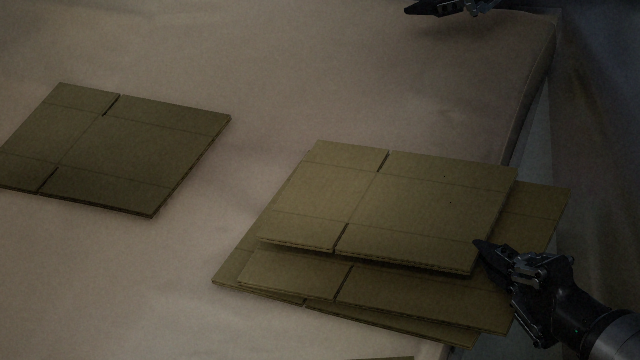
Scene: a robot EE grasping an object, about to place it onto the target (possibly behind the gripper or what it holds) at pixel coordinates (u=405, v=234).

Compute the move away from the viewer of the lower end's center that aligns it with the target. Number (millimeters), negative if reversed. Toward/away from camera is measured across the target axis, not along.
-14.0
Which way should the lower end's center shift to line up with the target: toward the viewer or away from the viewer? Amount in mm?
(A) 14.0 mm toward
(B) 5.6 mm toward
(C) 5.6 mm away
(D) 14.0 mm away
A
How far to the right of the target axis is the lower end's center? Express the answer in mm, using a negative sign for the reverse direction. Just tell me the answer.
-12.1
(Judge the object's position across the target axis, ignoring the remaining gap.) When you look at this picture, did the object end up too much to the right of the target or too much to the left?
left
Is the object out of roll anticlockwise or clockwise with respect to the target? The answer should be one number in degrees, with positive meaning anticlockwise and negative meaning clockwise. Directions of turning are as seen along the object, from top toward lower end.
3
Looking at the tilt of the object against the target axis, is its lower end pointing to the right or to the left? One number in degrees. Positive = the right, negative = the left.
-4
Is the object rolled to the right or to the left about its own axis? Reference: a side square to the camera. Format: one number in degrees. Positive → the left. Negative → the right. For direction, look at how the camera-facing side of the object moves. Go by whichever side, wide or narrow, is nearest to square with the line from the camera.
18
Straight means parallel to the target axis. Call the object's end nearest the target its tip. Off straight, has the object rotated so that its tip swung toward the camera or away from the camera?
Toward the camera
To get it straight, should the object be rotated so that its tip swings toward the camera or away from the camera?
Away from the camera
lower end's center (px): [389, 206]
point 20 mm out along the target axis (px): [404, 218]
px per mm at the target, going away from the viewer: 0.7
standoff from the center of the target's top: 25.0 mm
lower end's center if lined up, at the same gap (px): [403, 214]
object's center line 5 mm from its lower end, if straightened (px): [389, 202]
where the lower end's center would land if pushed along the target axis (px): [392, 226]
